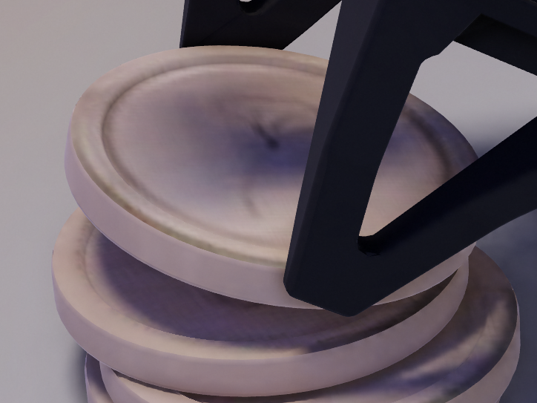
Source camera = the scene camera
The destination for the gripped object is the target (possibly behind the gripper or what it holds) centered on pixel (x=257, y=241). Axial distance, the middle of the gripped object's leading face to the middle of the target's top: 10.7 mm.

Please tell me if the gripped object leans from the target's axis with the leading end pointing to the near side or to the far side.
far side
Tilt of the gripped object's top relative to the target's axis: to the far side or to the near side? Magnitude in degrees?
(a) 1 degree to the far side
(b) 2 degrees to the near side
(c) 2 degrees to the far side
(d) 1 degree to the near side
b
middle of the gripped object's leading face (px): (271, 189)
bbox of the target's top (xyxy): [51, 138, 465, 358]
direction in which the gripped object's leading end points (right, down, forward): [-0.13, 0.85, 0.51]
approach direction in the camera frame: [0.10, 0.87, 0.48]
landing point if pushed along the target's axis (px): (274, 237)
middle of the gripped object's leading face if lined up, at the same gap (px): (253, 193)
